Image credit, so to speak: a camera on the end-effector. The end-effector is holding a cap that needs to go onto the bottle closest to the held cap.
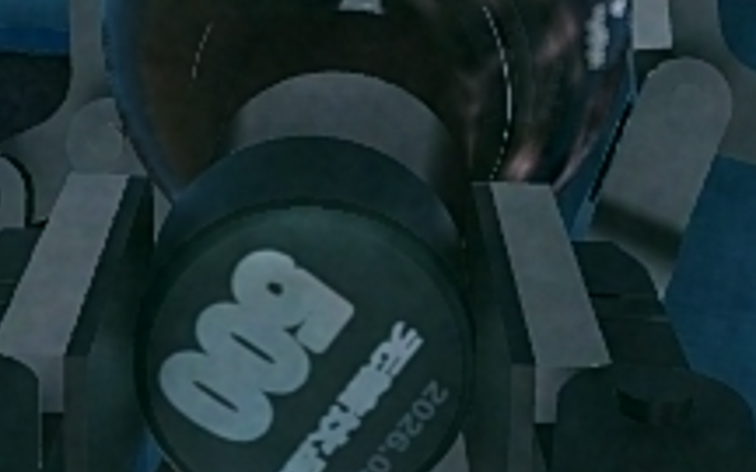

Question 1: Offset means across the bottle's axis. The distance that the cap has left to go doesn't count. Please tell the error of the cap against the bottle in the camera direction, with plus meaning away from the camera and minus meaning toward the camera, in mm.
+5 mm

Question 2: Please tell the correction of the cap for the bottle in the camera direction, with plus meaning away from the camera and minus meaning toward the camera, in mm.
-5 mm

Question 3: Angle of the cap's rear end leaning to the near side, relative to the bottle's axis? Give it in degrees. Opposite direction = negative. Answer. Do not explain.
4

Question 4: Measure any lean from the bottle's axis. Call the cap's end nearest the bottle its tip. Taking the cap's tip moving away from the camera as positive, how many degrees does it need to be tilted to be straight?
-4°

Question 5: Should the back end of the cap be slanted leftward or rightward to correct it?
It should be slanted leftward.

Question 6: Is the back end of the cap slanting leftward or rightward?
It slants rightward.
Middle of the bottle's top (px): (336, 194)
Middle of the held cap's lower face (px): (308, 285)
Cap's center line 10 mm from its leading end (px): (306, 337)
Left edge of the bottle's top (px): (206, 172)
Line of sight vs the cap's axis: 25°
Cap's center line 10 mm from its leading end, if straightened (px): (298, 343)
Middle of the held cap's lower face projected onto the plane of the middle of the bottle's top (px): (316, 242)
